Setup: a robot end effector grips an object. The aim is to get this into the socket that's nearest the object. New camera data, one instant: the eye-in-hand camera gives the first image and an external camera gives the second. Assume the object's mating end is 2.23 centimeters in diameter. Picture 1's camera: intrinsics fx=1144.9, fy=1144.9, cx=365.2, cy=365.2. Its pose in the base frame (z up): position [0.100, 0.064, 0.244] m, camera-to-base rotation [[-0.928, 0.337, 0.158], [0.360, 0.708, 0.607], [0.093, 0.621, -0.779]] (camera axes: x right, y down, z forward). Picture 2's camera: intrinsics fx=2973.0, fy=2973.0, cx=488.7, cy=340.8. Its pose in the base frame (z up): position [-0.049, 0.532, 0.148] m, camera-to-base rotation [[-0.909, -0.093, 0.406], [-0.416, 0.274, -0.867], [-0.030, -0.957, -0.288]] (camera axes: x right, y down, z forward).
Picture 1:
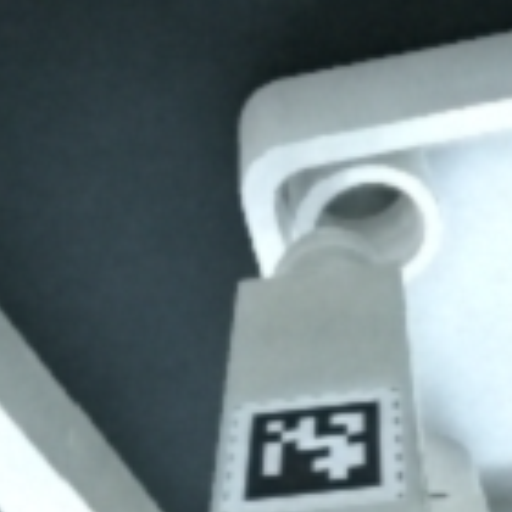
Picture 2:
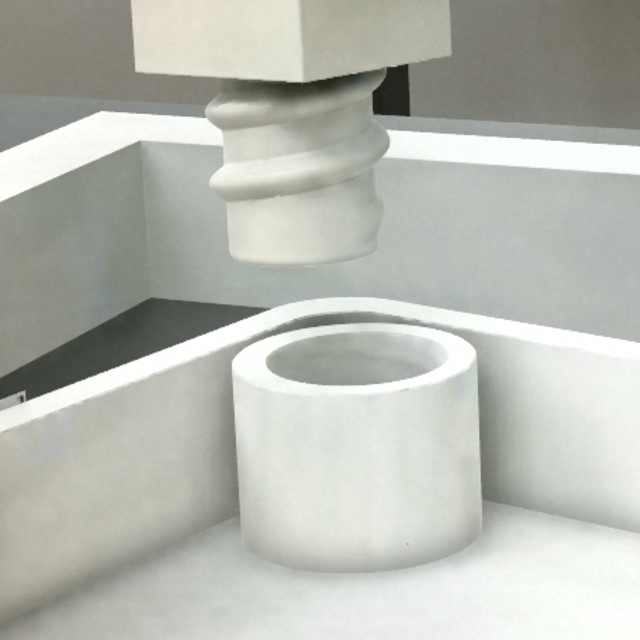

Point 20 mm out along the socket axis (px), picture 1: (379, 284)
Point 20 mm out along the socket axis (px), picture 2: (349, 213)
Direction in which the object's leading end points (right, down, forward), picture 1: [-0.03, -0.58, 0.81]
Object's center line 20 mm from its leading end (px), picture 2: (296, 107)
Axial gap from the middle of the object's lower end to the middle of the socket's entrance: 13 mm
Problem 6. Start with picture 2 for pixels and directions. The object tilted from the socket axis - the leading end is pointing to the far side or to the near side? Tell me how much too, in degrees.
Near side, 5°
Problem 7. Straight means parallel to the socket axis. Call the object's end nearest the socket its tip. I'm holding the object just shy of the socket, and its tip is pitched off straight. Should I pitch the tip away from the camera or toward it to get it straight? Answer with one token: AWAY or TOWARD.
AWAY
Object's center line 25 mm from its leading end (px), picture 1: (331, 334)
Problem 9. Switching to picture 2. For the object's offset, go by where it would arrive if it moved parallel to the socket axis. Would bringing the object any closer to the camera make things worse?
No
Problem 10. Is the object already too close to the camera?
No
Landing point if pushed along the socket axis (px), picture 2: (309, 345)
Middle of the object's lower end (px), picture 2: (304, 255)
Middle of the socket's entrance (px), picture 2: (356, 358)
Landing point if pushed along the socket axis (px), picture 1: (326, 235)
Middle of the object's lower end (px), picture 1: (330, 267)
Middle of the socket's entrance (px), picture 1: (369, 232)
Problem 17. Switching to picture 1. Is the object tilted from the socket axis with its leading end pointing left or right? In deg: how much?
Right, 3°
